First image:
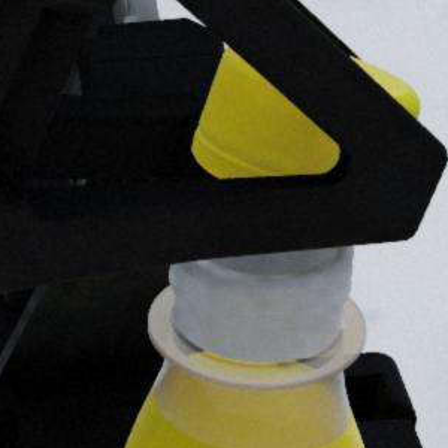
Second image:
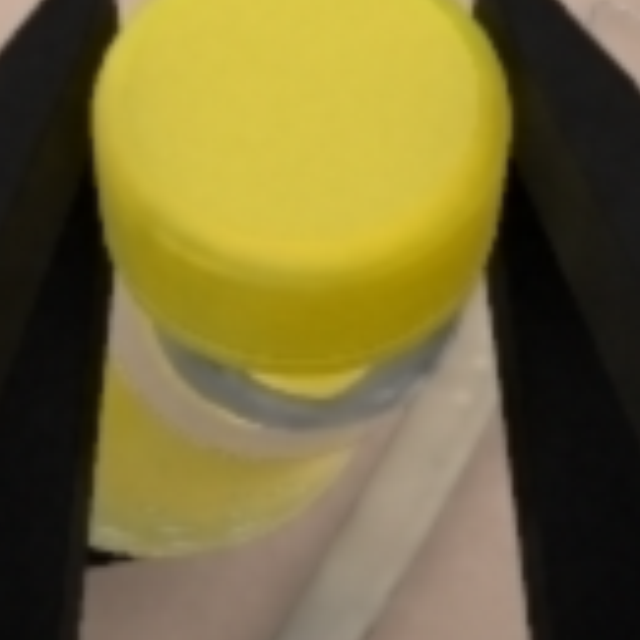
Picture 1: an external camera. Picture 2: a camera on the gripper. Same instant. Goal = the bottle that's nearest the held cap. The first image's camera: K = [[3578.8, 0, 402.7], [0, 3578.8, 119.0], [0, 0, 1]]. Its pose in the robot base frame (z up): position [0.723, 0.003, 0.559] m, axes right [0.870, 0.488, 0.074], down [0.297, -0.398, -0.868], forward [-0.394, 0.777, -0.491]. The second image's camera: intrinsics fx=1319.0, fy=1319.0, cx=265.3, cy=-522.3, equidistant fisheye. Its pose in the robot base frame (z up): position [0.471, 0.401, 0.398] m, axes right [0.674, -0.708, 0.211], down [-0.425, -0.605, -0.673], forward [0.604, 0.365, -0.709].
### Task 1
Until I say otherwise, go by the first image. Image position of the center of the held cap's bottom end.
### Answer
[292, 181]
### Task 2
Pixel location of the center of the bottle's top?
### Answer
[263, 233]
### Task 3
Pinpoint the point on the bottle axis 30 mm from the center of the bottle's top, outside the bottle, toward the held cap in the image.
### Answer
[275, 53]
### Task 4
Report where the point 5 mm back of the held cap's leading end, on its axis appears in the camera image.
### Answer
[301, 149]
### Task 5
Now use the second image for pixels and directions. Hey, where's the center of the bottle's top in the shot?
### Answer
[320, 274]
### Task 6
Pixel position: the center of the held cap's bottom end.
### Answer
[299, 206]
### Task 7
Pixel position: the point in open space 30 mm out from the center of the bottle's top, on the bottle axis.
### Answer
[437, 202]
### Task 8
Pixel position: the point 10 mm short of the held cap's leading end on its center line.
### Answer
[300, 145]
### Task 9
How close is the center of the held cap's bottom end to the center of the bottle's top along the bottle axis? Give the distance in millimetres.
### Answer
7 mm
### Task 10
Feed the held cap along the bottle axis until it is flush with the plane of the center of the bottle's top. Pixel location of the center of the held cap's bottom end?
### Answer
[281, 221]
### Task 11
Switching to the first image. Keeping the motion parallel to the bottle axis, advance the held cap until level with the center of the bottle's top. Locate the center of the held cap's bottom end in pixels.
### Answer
[289, 219]
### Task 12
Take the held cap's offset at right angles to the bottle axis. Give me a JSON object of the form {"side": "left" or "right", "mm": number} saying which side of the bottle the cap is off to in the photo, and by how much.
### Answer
{"side": "right", "mm": 4}
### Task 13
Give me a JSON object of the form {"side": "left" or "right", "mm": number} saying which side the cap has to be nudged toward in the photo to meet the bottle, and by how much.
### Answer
{"side": "left", "mm": 4}
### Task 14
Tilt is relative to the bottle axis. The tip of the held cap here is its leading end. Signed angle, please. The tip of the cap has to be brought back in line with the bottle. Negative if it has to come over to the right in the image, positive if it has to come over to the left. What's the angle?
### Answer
-12°
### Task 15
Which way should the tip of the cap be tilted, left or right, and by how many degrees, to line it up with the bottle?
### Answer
Right, 12 degrees
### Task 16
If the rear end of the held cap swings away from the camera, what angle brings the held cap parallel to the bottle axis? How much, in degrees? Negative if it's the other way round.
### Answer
-16
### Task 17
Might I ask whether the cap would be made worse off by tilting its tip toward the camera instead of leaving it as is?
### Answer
Yes
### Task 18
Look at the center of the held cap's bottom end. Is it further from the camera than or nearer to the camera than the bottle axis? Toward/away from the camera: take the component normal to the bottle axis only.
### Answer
Further
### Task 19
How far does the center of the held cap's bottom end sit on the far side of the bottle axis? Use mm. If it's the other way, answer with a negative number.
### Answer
4
